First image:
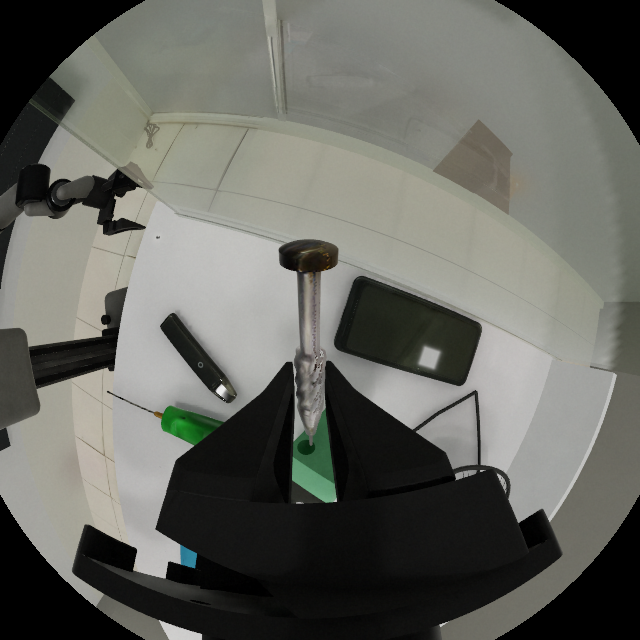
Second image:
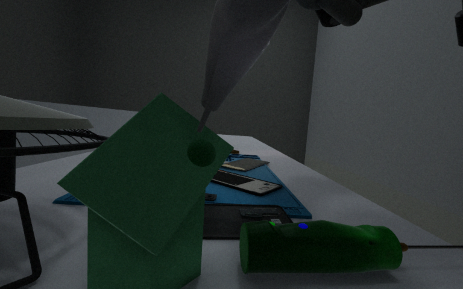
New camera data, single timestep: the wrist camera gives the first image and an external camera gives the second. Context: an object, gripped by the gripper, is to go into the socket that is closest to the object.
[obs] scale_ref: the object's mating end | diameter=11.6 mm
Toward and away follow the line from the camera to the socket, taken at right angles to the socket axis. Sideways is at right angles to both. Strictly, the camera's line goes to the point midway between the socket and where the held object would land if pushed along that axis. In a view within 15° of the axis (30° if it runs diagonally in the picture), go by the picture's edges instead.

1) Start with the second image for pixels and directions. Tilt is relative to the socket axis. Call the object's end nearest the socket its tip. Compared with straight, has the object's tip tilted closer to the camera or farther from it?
Closer to the camera.
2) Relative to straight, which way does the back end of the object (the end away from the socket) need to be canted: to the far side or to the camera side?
Camera side
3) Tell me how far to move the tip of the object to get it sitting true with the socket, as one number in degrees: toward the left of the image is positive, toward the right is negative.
2°
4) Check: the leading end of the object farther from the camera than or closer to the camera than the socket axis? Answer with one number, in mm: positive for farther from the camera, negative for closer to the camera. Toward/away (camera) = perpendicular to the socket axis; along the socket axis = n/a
2.2
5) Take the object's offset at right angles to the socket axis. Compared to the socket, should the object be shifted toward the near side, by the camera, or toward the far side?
Toward the near side, 2.2 mm.
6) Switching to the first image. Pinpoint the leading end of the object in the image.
[311, 444]
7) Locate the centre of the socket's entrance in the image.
[306, 447]
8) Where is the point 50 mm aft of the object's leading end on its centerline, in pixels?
[309, 400]
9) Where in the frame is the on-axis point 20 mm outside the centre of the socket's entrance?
[305, 432]
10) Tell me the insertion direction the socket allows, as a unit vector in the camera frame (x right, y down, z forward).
[0.00, 0.85, 0.52]
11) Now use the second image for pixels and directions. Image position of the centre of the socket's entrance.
[201, 152]
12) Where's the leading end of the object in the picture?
[199, 130]
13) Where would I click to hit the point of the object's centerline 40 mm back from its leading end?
[233, 48]
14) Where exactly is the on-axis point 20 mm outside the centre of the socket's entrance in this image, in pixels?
[214, 132]
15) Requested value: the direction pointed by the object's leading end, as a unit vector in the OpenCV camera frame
[-0.32, 0.45, 0.83]
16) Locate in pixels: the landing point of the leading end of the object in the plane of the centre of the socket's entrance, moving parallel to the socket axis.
[193, 142]
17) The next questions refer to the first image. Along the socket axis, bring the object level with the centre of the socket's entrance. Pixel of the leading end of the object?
[311, 452]
